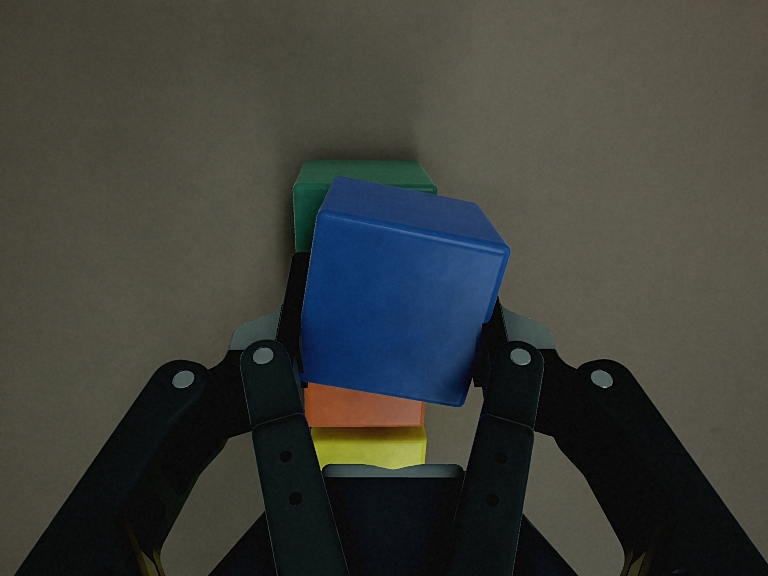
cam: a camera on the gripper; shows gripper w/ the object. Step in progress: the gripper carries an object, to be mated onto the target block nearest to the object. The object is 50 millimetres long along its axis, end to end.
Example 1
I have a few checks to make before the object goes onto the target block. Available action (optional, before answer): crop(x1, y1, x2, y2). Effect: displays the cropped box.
crop(240, 120, 610, 490)
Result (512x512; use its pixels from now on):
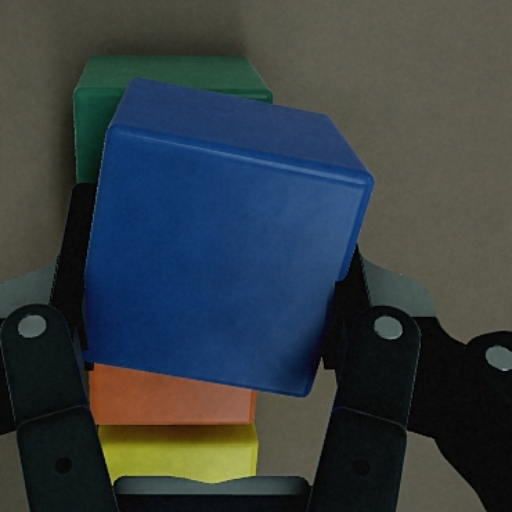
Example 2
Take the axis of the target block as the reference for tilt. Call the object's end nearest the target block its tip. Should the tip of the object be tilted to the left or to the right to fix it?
The tip should be tilted to the left.
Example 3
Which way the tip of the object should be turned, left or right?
It should be turned to the left.
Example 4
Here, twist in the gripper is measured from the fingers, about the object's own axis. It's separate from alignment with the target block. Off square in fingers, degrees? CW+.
+11°
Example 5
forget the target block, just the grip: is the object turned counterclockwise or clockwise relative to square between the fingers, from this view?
clockwise
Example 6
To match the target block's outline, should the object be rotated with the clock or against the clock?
against
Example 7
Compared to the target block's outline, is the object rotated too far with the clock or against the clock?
with
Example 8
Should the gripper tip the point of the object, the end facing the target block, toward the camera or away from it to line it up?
Toward the camera
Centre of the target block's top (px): [173, 185]
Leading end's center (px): [211, 190]
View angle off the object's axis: 19°
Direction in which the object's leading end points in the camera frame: [0.00, -0.38, 0.92]
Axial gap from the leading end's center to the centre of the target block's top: 4.0 mm
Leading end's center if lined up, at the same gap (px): [174, 191]
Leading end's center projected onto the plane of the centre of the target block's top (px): [210, 184]
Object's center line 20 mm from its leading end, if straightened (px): [218, 220]
